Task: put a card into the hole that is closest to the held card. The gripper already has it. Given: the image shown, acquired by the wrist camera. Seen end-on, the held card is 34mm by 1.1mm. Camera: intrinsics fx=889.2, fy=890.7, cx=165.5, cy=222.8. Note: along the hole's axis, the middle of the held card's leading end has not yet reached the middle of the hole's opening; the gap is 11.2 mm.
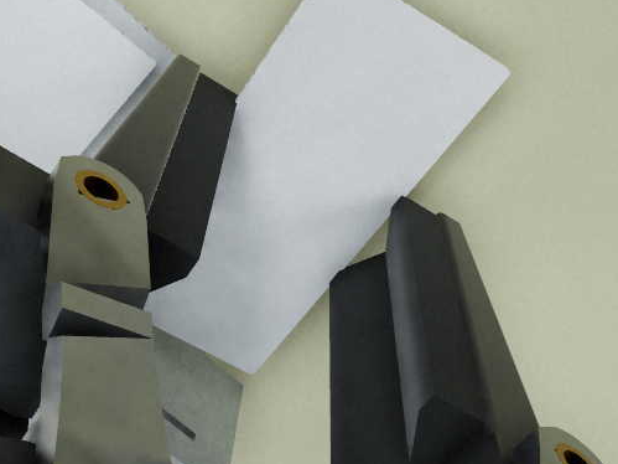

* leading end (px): (178, 336)
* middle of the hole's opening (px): (127, 384)
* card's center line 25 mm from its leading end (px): (249, 244)
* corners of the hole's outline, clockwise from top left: (59, 326), (195, 434), (194, 441), (56, 332)
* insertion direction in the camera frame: [-0.64, 0.60, 0.48]
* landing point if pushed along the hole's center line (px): (142, 366)
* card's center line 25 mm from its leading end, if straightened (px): (268, 261)
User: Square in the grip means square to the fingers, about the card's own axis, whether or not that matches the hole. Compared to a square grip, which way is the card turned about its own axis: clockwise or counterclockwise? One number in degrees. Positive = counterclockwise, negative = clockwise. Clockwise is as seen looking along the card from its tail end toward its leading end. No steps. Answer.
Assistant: 5
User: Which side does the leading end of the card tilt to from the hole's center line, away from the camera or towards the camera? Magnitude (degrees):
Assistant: 2° away
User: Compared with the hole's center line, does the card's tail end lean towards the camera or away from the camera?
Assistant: towards
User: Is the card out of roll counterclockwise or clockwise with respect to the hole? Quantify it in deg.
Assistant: 6° counterclockwise
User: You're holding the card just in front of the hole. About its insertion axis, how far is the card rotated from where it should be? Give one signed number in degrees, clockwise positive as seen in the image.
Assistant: -6°
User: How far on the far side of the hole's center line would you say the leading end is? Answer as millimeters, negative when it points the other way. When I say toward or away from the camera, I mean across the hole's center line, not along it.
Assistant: 7.4
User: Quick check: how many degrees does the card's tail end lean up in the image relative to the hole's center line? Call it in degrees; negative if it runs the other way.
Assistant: 11
